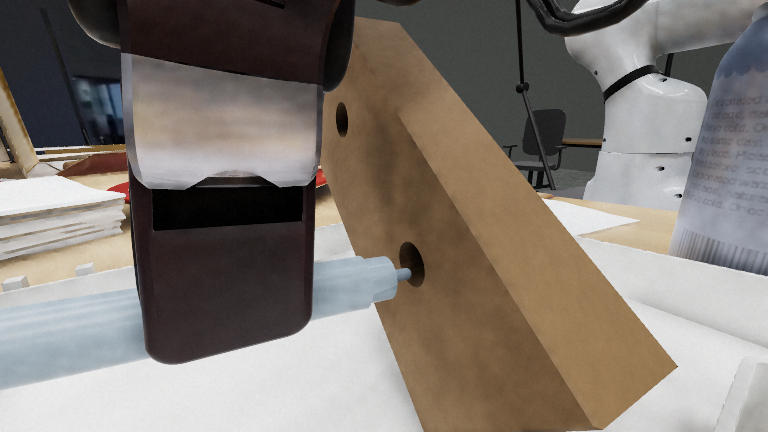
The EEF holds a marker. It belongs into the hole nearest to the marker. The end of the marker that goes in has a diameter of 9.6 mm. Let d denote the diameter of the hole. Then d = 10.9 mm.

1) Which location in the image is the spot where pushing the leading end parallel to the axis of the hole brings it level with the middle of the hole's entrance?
(411, 272)
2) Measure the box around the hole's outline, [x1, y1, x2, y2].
[399, 241, 424, 287]
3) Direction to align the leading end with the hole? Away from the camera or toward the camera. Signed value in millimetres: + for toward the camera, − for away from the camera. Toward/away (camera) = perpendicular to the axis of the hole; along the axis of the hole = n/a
+1.0
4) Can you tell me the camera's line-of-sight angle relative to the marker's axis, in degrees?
57
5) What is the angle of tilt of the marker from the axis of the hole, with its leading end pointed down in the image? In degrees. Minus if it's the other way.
+5
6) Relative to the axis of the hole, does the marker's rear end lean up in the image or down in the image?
Up
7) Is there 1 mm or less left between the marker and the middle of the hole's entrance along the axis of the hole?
Yes
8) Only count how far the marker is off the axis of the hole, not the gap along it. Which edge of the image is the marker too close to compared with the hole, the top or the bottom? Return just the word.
bottom
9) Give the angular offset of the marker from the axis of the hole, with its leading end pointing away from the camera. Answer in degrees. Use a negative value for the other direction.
+4
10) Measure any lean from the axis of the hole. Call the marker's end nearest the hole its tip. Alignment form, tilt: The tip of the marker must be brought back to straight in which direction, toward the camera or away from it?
The tip must be brought back 4° toward the camera.
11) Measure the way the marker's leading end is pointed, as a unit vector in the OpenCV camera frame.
[0.87, -0.06, 0.48]
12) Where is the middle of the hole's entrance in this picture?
(411, 264)
